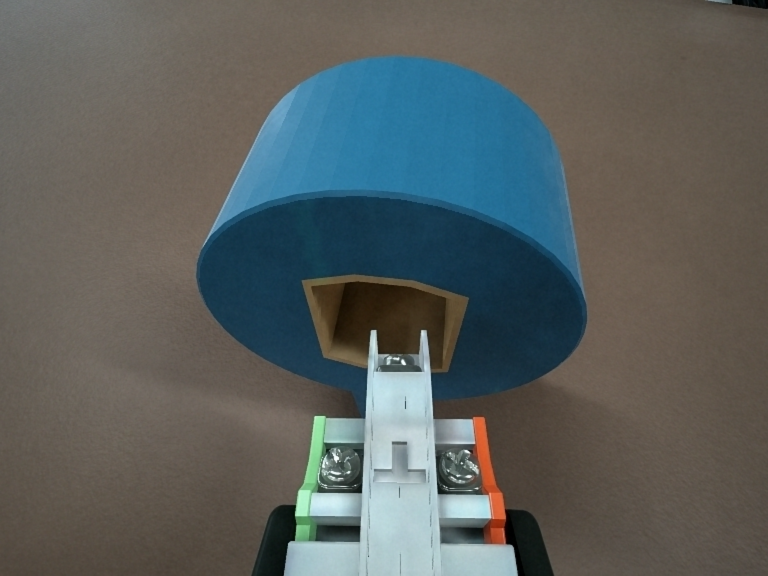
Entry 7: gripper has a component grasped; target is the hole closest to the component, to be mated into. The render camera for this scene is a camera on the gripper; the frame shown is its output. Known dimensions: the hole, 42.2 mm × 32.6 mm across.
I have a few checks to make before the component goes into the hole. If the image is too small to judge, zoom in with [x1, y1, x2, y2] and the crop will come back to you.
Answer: [220, 106, 690, 576]
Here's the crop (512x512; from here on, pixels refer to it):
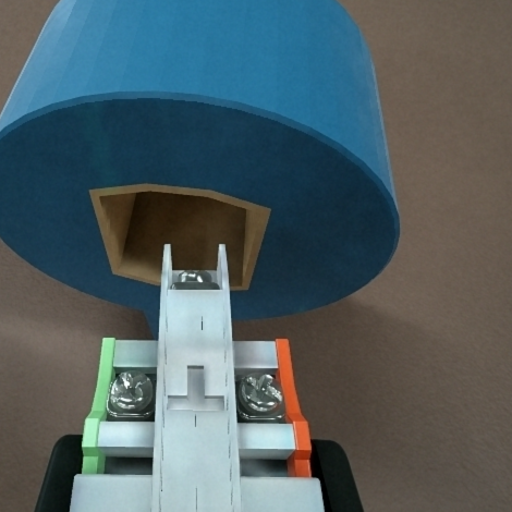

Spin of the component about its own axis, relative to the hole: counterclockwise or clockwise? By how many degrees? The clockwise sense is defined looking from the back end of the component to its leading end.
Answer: counterclockwise, 1 degree

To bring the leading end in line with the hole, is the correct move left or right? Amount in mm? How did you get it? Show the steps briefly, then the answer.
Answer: Leading end at (194, 286), hole at (179, 246)
Gap along the axis ≈ 13.0 mm
Pushed straight in, it lands at (201, 231)
Its miss has a component of 19.7 px right
Scale that way ≈ 4.48 px/mm
Offset = 19.7 / 4.48 = 4.4 mm
=> left, 4.4 mm

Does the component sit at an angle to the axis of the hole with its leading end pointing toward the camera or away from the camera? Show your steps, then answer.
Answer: If it were straight, the component would be seen about 66° from end-on
It's seen about 62° from end-on
Its back end leans 66 - 62 = 4° toward the camera, so its leading end points away from the camera
=> away

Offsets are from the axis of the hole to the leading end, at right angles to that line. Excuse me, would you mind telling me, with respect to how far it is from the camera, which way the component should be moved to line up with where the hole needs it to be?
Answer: Farther from the camera

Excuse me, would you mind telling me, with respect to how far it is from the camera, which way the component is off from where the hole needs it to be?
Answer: Too near the camera

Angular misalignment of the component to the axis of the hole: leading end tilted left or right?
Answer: left

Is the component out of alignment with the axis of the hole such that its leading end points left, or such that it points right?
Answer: left

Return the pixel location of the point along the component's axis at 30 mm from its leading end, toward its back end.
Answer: (195, 457)

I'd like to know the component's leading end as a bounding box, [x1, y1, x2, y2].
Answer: [164, 240, 225, 321]

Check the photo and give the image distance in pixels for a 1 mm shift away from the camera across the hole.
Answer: 2.1

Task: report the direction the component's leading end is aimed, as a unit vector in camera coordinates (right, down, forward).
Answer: [0.02, -0.78, 0.63]

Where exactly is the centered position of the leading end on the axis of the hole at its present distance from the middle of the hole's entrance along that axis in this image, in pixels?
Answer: (171, 299)

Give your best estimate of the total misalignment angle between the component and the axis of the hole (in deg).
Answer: 8 degrees
